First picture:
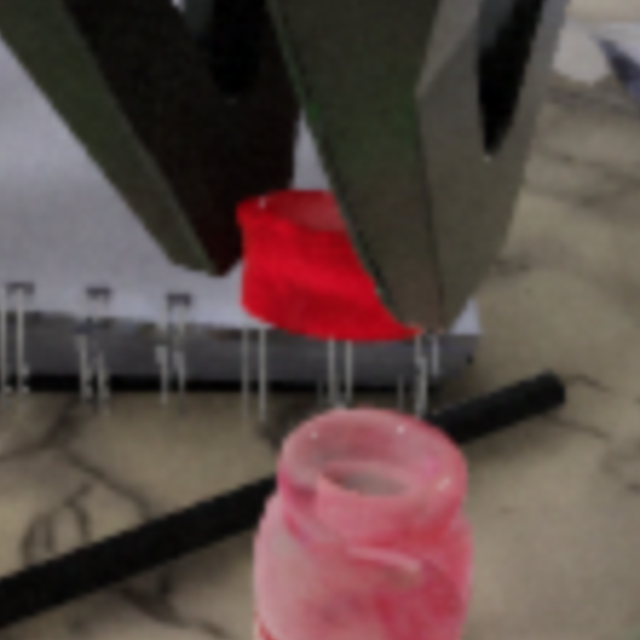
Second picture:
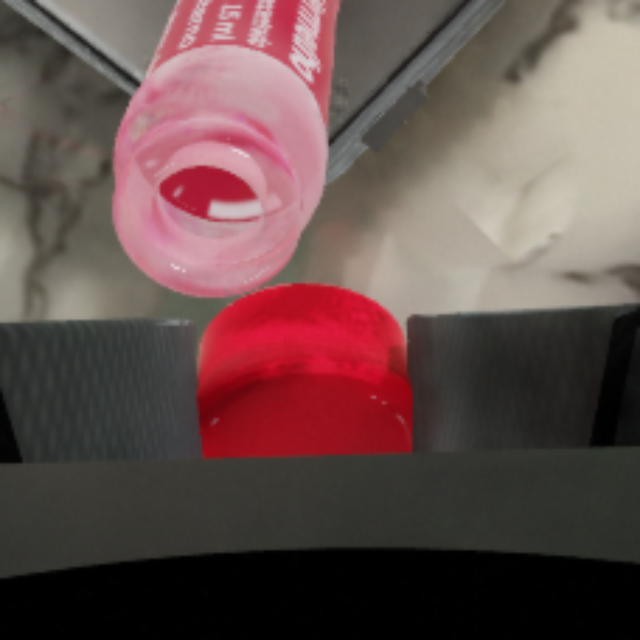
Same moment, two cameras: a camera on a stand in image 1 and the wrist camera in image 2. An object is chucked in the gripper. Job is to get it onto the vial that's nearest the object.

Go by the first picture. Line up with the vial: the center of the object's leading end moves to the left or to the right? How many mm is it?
Right, 5 mm
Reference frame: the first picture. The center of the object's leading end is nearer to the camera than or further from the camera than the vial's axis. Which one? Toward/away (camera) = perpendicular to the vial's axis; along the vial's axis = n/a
Further
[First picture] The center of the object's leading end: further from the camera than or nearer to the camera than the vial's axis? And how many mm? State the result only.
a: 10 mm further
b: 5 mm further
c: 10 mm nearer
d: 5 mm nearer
a
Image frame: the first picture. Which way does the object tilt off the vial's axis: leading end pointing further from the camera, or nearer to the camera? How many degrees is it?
Nearer, 16 deg
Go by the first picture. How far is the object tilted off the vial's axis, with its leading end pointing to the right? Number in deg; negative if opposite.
-1
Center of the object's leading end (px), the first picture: x=332, y=315
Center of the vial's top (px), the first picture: x=374, y=457
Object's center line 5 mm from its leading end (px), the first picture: x=340, y=258
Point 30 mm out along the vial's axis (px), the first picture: x=412, y=125
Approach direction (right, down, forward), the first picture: [-0.20, 0.86, 0.47]
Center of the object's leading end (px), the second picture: x=302, y=350
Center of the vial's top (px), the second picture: x=205, y=220
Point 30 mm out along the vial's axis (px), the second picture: x=142, y=466
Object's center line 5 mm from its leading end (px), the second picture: x=305, y=403
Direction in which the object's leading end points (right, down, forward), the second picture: [0.01, -0.61, 0.79]
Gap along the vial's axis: 7 mm
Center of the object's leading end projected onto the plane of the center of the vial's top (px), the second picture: x=307, y=300
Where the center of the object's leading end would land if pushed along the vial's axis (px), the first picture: x=326, y=386
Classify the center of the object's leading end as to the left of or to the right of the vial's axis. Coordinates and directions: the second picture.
Right
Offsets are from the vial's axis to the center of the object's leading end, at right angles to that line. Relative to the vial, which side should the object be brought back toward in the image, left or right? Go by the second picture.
Left
